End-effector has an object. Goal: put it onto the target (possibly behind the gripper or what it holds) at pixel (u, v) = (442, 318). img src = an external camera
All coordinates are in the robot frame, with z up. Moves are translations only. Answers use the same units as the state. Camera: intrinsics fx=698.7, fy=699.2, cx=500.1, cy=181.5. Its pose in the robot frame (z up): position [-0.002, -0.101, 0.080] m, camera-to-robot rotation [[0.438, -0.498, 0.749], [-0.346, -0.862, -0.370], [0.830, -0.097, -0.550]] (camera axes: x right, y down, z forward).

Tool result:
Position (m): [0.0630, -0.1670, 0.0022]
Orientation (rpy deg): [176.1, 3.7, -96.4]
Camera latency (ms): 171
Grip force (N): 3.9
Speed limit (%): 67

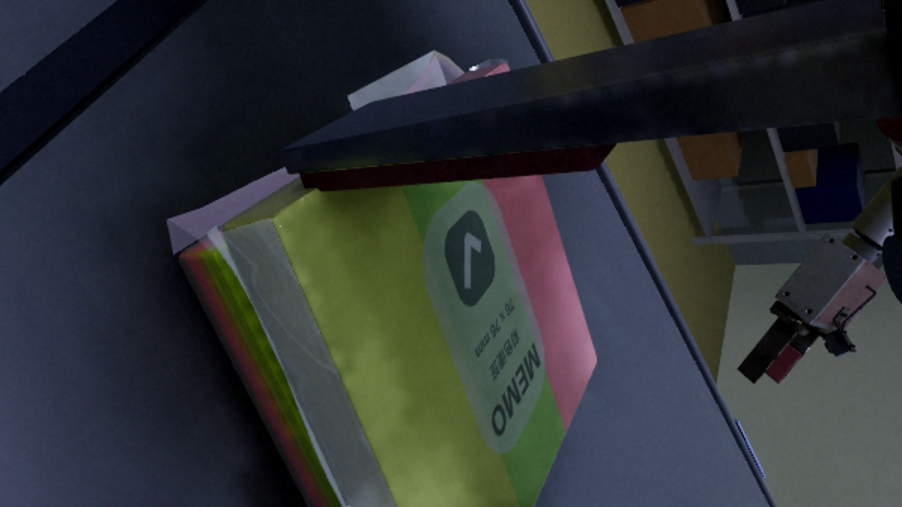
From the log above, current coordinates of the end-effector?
[0.0630, -0.1670, 0.0022]
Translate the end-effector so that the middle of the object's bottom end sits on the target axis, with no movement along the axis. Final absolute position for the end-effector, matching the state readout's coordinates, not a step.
[0.0685, -0.1715, 0.0022]
